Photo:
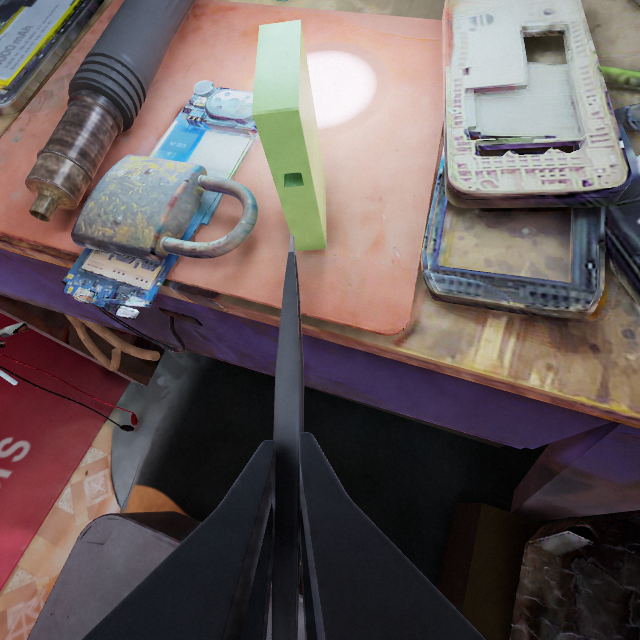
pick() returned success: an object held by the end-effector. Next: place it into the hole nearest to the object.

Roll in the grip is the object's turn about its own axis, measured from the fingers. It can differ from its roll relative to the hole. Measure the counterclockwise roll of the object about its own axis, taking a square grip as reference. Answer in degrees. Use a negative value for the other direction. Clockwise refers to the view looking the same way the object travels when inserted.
16
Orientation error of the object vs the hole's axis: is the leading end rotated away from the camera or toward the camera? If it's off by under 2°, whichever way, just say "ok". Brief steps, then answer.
Leading end at (292, 234)
50 mm back along its center line: (289, 391)
If it were straight, that would be at (288, 388)
The difference has a component of 4.0 px away from the camera
At about 0.91 px/mm, that's 4.0 / 0.91 = 4.4 mm
Its rear end leans asin(4.4 / 50) = 5° that way, so its leading end points toward the camera
Answer: Toward
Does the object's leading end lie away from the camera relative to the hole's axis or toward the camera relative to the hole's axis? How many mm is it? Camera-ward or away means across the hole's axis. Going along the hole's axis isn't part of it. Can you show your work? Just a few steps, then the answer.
Leading end at (292, 234), hole at (292, 180)
Gap along the axis ≈ 24.5 mm
Pushed straight in, it lands at (294, 175)
Its miss has a component of 4.7 px toward the camera
Scale that way ≈ 2.08 px/mm
Offset = 4.7 / 2.08 = 2.3 mm
Answer: Toward, 2.3 mm
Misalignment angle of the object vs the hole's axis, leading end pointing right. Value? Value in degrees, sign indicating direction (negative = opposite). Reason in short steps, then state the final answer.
Leading end at (292, 234)
50 mm back along its center line: (289, 391)
If it were straight, that would be at (288, 388)
The difference has a component of 0.7 px right
At about 3.65 px/mm, that's 0.7 / 3.65 = 0.2 mm
Its rear end leans asin(0.2 / 50) = 0° that way
Answer: 0
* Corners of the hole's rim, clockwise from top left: (280, 174), (301, 172), (304, 185), (284, 187)
